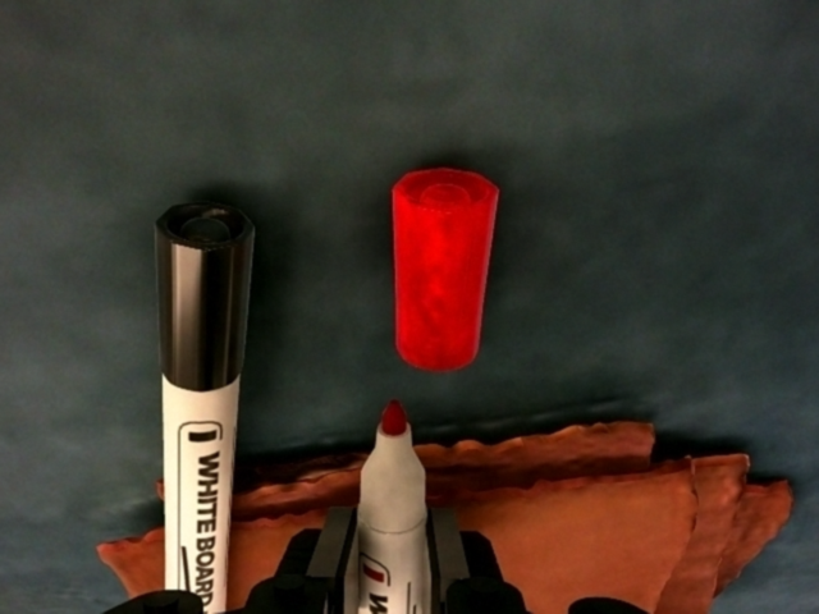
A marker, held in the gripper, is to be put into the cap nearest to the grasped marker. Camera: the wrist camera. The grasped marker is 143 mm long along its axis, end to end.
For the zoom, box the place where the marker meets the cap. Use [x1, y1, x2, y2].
[230, 250, 470, 490]
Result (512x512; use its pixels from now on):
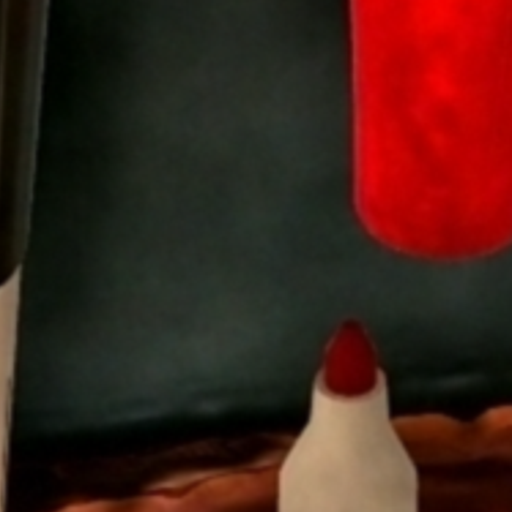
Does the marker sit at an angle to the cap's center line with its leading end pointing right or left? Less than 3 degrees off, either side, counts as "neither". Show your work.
Leading end at (351, 324)
10 mm back along its center line: (349, 416)
If it were straight, that would be at (350, 408)
The difference has a component of 0.4 px left
At about 11.02 px/mm, that's 0.4 / 11.02 = 0.0 mm
Its tail end leans asin(0.0 / 10) = 0° that way
Answer: neither
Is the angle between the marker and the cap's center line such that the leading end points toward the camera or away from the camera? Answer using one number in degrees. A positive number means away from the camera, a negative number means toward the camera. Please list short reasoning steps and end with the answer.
Leading end at (351, 324)
10 mm back along its center line: (349, 416)
If it were straight, that would be at (350, 408)
The difference has a component of 9.2 px toward the camera
At about 7.79 px/mm, that's 9.2 / 7.79 = 1.2 mm
Its tail end leans asin(1.2 / 10) = 7° that way, so its leading end points away from the camera
Answer: 7
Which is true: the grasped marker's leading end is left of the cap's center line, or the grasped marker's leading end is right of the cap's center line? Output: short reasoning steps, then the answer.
Leading end at (351, 324), cap at (443, 206)
Gap along the axis ≈ 11.0 mm
Pushed straight in, it lands at (352, 224)
Its miss has a component of 89.4 px left
Scale that way ≈ 11.89 px/mm
Offset = 89.4 / 11.89 = 7.5 mm
Answer: left
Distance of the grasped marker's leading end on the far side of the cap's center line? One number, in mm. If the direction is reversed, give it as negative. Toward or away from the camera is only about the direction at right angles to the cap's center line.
-2.9
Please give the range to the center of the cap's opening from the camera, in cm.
12.6 cm
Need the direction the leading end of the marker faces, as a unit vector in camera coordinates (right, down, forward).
[0.03, -0.90, -0.44]
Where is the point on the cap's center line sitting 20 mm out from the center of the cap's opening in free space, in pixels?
(433, 380)
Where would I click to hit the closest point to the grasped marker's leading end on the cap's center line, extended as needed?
(437, 306)
